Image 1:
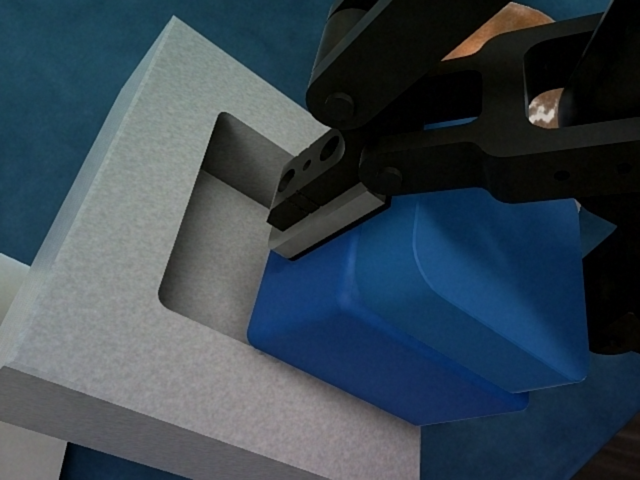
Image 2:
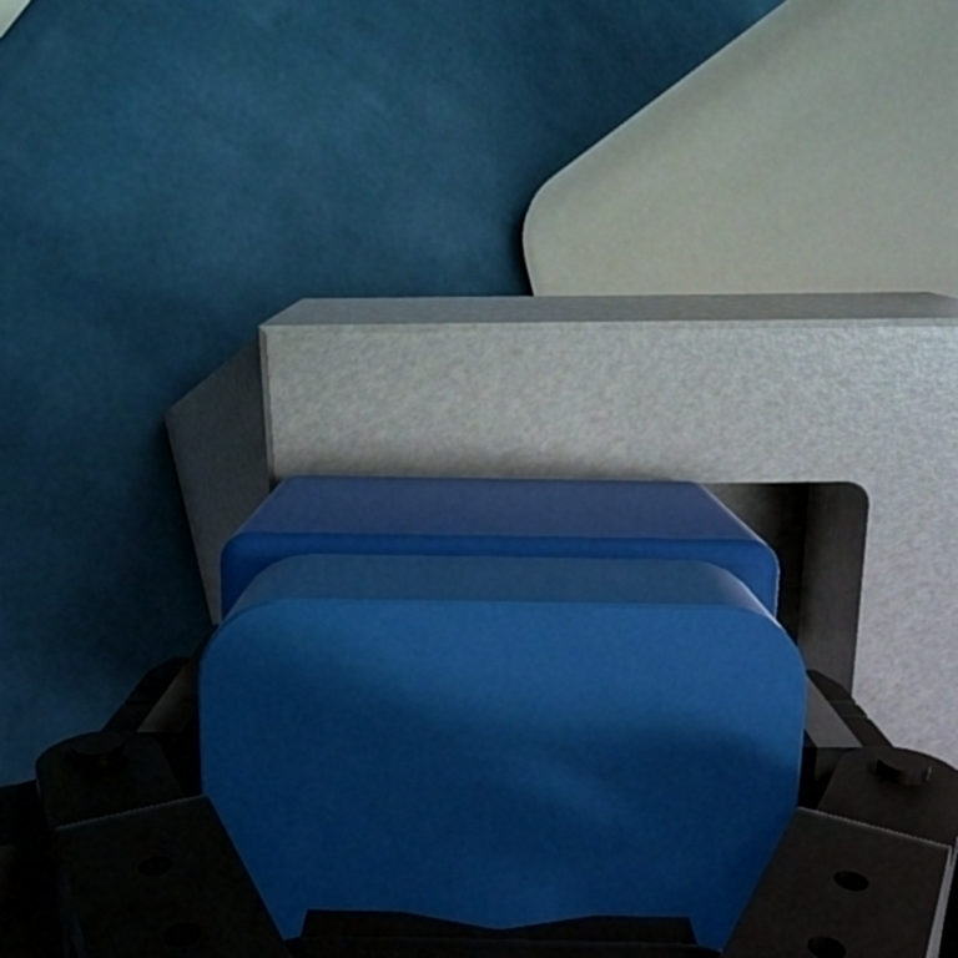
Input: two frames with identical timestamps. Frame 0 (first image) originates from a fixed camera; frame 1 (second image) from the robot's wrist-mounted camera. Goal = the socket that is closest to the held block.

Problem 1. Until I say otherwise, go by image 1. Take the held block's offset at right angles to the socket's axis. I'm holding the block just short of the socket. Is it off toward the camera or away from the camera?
It's off away from the camera.

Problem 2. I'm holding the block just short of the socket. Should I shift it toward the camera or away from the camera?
I should shift it toward the camera.

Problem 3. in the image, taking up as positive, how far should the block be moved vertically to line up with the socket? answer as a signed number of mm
+19.7 mm

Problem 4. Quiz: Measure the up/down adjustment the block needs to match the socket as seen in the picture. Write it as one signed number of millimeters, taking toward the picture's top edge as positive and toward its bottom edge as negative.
+19.7 mm

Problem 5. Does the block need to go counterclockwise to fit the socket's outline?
Yes

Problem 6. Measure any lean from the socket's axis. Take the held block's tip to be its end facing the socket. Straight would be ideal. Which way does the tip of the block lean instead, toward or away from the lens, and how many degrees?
Away from the lens, 3.2°

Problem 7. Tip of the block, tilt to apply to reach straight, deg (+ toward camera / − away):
3.2°

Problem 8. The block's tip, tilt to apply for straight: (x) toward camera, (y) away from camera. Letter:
x

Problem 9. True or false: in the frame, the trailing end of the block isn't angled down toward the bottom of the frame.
False

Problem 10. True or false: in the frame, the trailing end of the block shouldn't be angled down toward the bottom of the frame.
True
